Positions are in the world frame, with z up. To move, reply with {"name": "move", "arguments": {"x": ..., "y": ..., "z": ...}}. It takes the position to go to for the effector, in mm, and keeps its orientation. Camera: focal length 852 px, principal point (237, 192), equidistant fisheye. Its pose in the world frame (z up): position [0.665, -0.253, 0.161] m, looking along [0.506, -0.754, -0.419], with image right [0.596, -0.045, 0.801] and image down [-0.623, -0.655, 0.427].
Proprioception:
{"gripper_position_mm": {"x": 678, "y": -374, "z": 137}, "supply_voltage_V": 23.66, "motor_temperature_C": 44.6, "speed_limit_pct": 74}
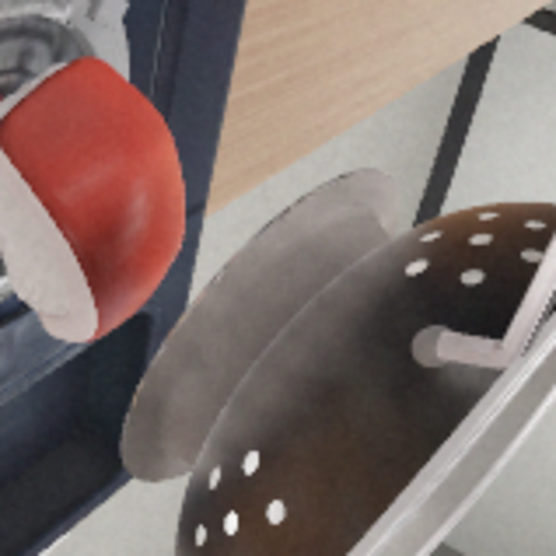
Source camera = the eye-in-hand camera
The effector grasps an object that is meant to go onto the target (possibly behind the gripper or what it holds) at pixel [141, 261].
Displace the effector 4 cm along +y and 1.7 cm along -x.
{"name": "move", "arguments": {"x": 661, "y": -334, "z": 137}}
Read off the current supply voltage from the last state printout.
23.66 V
